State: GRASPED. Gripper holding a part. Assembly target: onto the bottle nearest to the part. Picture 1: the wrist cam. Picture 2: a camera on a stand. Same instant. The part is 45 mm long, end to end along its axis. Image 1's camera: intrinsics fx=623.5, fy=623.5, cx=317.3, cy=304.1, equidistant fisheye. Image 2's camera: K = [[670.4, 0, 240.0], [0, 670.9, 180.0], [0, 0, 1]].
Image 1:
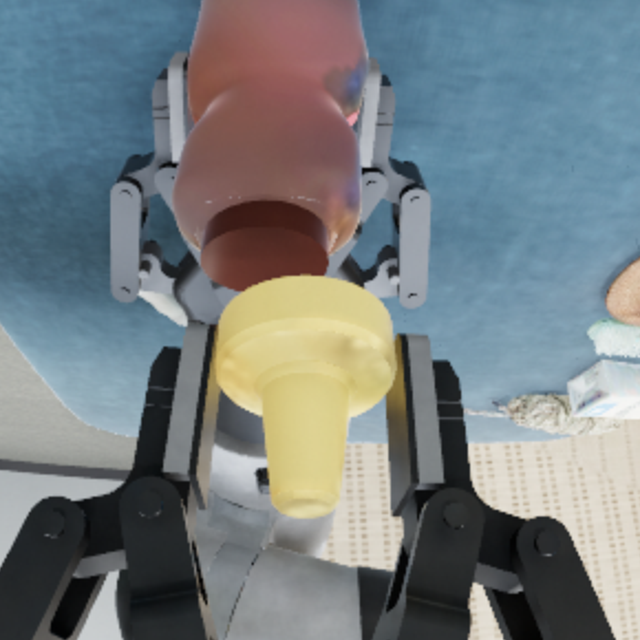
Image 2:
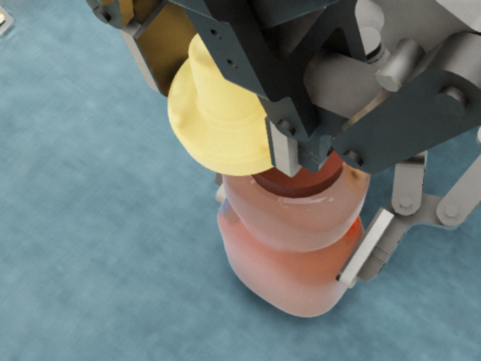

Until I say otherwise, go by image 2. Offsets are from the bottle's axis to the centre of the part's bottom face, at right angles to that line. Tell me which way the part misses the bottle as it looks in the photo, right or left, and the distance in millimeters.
Left, 18 millimeters

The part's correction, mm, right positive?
18 mm

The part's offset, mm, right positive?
-18 mm

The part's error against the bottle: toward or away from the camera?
Toward

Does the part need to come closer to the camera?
No.

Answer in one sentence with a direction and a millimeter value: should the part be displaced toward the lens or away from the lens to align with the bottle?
It should be displaced 6 mm away from the lens.

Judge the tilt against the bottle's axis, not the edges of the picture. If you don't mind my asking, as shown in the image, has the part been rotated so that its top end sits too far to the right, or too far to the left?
Its top end sits 5° too far to the left.

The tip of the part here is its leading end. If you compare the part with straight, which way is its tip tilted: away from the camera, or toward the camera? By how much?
Away from the camera, 9 degrees
